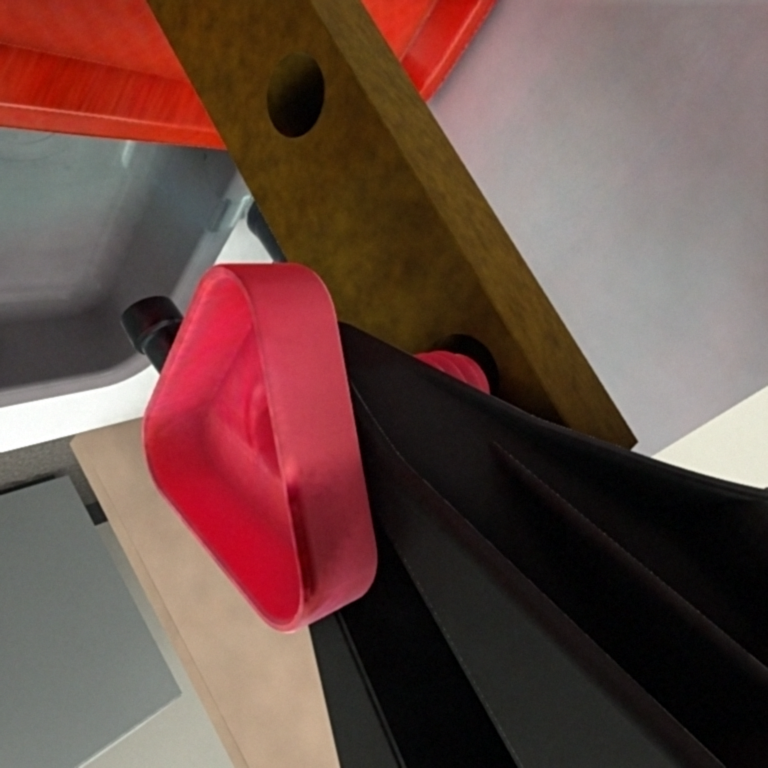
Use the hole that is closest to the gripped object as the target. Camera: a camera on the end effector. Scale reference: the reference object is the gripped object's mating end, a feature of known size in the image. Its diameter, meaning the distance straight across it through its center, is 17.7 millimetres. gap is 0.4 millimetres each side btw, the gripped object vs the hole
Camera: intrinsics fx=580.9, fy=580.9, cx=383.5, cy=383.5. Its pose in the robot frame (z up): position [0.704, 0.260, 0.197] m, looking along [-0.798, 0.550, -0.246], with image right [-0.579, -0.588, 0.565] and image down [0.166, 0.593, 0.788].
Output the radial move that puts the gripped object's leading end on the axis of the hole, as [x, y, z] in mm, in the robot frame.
[0.0, 0.6, -3.3]
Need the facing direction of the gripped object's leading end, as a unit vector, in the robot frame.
[-0.98, -0.14, 0.13]
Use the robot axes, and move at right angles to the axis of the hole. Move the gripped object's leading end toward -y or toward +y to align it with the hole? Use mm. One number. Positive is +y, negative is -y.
0.6
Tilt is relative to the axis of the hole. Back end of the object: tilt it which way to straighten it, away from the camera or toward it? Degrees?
Toward the camera, 10°
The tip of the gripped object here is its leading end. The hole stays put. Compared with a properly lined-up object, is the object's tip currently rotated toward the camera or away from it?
The tip is rotated 10° toward the camera.
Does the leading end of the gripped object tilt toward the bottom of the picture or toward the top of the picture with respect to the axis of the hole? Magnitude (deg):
down, 4 degrees
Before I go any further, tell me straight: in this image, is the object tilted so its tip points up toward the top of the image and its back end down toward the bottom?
No
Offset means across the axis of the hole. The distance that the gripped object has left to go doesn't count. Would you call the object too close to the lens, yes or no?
Yes
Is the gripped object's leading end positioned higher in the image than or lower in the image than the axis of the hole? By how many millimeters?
lower, 2.9 mm
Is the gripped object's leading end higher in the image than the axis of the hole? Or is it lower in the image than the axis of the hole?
lower
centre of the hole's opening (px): (458, 377)
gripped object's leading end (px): (462, 390)
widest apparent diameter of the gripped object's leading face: 75 px
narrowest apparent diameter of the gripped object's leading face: 58 px
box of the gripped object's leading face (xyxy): [434, 353, 493, 427]
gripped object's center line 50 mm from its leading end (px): (249, 442)
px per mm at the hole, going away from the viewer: 4.1
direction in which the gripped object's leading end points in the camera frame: [0.72, -0.15, 0.68]
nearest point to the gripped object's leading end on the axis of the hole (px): (450, 379)
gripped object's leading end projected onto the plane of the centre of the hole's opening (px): (469, 388)
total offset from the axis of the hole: 3.4 mm
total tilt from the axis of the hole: 11 degrees
